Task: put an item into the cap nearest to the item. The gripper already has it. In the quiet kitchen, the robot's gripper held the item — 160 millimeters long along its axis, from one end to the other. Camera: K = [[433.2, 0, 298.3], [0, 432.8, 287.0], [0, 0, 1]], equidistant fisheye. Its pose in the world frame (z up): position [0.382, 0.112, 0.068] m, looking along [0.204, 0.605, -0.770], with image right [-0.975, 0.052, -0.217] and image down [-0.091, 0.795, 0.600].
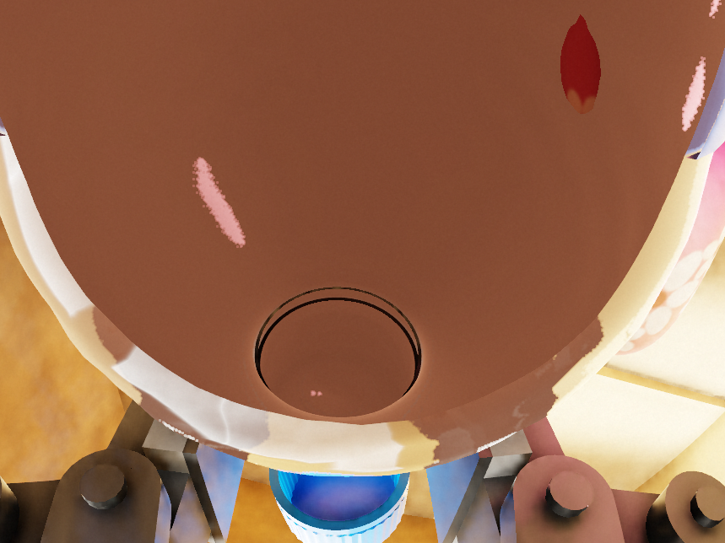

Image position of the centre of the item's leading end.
[334, 409]
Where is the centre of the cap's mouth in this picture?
[339, 465]
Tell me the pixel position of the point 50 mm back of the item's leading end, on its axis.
[345, 179]
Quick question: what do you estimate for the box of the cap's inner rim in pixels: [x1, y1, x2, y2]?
[277, 417, 400, 520]
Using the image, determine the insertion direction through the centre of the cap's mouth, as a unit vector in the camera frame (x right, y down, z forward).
[0.14, 0.80, 0.58]
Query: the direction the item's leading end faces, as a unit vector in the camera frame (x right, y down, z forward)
[0.04, 0.67, 0.74]
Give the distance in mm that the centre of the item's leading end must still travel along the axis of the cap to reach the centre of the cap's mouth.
15.3 mm
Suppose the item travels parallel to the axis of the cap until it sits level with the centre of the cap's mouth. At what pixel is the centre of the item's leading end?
[340, 451]
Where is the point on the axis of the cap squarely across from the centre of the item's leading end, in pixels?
[333, 424]
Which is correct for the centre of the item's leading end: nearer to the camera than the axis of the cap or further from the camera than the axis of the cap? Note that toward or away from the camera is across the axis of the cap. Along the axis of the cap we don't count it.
further
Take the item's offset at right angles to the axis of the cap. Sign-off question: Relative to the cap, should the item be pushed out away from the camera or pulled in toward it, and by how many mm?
In toward the camera, 3.5 mm
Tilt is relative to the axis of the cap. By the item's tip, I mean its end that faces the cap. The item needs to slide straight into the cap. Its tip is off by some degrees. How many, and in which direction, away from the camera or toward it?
12 degrees, away from the camera.
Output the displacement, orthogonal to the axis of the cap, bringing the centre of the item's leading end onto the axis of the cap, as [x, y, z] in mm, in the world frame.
[-0.2, 0.0, 3.6]
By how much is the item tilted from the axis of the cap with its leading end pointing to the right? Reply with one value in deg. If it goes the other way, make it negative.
-5
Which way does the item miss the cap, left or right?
right
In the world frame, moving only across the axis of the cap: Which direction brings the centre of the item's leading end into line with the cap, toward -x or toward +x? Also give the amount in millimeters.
-x, 0.2 mm
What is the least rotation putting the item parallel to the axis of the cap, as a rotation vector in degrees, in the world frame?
[10, 1, 8]
